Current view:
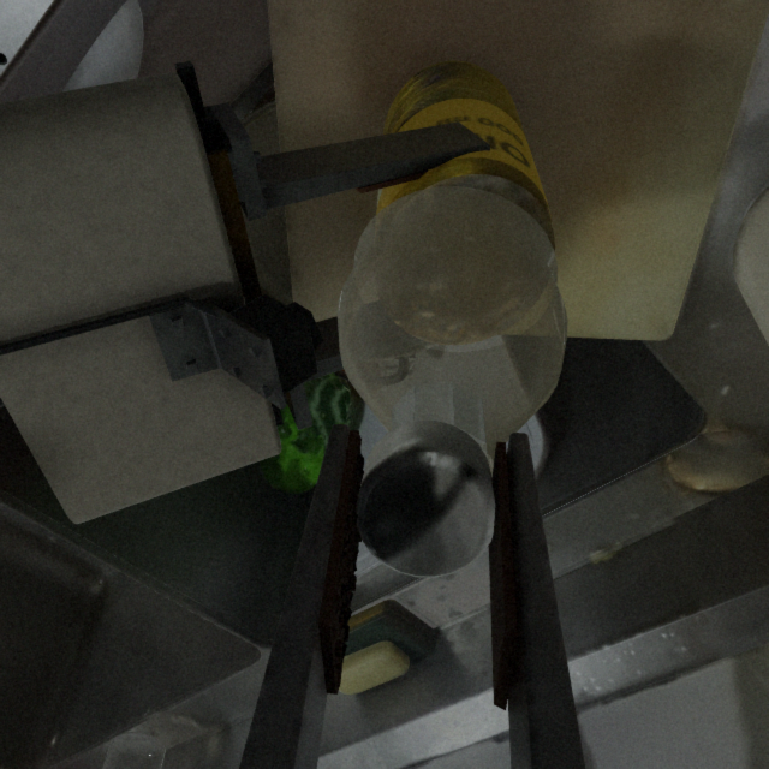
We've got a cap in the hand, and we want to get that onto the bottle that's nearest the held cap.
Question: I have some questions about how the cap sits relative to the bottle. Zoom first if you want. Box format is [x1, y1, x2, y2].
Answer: [320, 340, 560, 580]
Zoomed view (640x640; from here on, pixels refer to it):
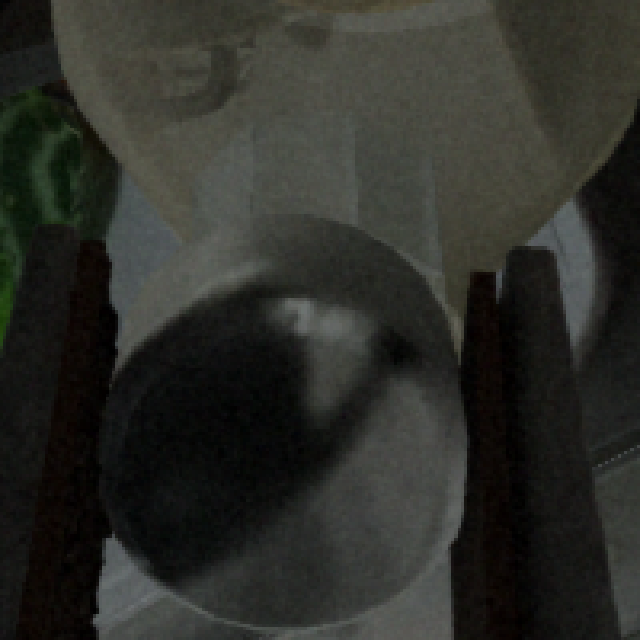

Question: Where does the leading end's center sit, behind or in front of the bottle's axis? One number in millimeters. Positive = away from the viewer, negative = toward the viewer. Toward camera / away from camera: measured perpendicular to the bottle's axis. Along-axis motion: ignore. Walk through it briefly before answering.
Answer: Leading end at (286, 372), bottle at (319, 323)
Gap along the axis ≈ 6.6 mm
Pushed straight on, it lands at (287, 318)
Its miss has a component of 4.8 px toward the viewer
Scale that way ≈ 7.73 px/mm
Offset = 4.8 / 7.73 = 0.6 mm
Answer: -0.6

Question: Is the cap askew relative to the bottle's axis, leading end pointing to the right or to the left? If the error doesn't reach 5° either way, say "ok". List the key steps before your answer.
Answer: Leading end at (286, 372)
20 mm back along its center line: (282, 481)
If it were straight, that would be at (284, 555)
The difference has a component of 2.3 px to the left
At about 12.59 px/mm, that's 2.3 / 12.59 = 0.2 mm
Its tail end leans asin(0.2 / 20) = 1° that way, so its leading end points to the right
Answer: ok

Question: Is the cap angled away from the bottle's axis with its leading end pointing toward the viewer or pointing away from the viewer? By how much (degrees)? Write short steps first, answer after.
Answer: If it were straight, the cap would be seen about 47° from end-on
It's seen about 25° from end-on
Its tail end leans 47 - 25 = 22° toward the viewer, so its leading end points away from the viewer
Answer: away, 22°

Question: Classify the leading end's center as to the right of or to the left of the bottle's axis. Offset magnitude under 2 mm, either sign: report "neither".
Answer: left

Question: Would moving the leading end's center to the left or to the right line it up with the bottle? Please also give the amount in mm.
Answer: right, 3.0 mm

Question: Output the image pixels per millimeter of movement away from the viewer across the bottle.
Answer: 7.7
